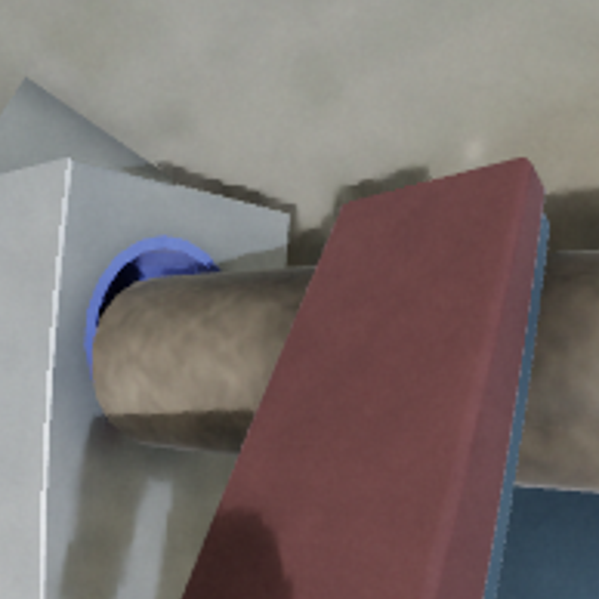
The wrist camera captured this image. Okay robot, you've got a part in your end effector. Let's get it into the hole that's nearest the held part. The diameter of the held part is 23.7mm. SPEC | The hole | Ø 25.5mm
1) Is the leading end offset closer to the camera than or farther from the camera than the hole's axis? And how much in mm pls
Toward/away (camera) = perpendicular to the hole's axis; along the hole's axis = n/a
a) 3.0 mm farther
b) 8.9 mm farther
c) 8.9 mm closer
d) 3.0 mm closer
d
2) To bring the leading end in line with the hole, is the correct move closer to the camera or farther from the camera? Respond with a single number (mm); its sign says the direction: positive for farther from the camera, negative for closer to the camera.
+3.0
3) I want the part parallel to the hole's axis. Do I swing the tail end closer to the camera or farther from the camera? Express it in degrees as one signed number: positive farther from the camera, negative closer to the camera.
0
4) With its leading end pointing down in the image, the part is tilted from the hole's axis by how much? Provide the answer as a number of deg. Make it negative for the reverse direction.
+1
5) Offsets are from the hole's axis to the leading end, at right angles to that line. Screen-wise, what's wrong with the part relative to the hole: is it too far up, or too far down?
It's too far down on the screen.
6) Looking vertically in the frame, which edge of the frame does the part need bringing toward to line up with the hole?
The top edge
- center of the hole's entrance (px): (167, 336)
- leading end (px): (151, 361)
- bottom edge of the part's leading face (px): (149, 442)
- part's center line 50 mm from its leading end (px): (447, 368)
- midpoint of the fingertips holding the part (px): (503, 322)
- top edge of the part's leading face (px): (154, 280)
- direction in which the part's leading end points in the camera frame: [-0.78, -0.01, 0.62]
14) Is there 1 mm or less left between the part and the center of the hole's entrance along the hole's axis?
yes
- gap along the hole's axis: 0.4 mm
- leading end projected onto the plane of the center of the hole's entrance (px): (149, 361)
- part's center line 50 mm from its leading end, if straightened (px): (448, 380)
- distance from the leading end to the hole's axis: 4.8 mm
